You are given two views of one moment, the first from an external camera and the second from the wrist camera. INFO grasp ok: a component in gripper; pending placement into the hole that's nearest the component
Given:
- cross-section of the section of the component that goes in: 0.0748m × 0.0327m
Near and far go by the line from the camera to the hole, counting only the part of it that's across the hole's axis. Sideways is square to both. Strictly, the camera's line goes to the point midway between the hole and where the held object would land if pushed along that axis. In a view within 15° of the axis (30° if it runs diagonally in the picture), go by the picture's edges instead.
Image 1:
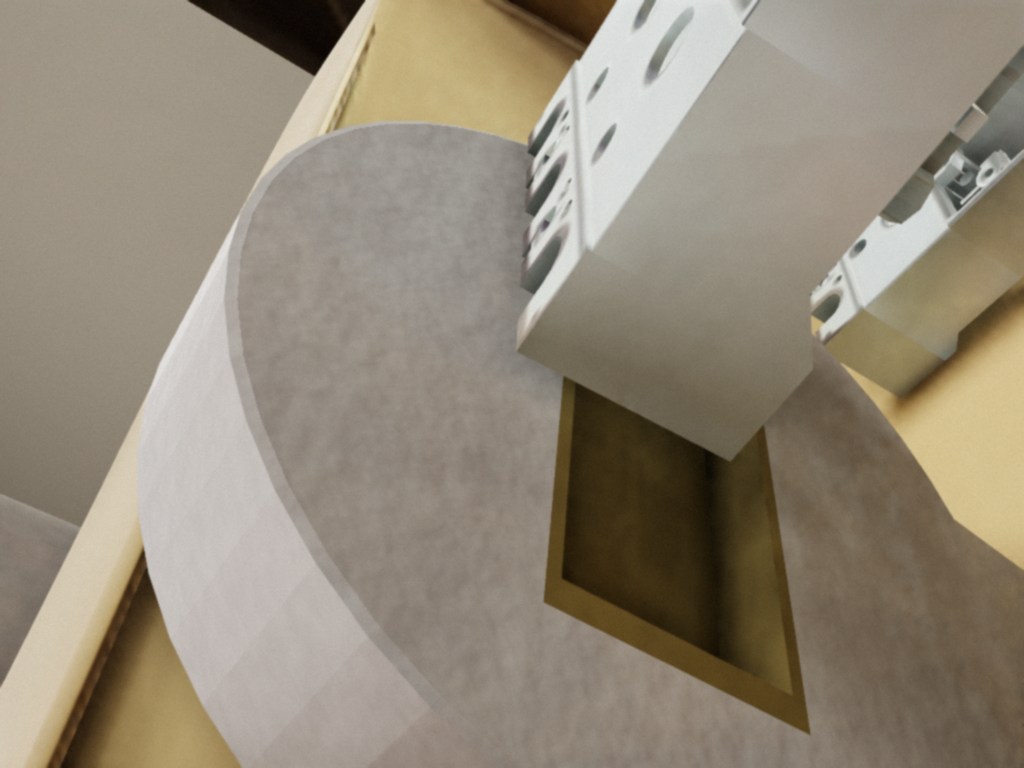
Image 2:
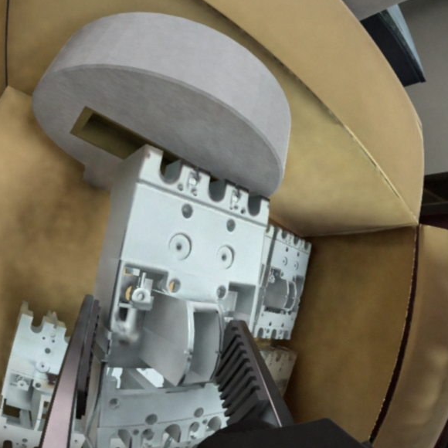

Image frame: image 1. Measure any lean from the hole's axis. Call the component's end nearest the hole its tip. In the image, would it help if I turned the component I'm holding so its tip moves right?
No

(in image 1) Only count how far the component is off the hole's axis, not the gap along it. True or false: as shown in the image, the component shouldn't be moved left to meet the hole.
True

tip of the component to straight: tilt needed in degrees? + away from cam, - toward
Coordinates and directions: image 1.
+4°

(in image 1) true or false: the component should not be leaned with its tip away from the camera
false

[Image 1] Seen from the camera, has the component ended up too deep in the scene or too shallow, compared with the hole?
Too deep
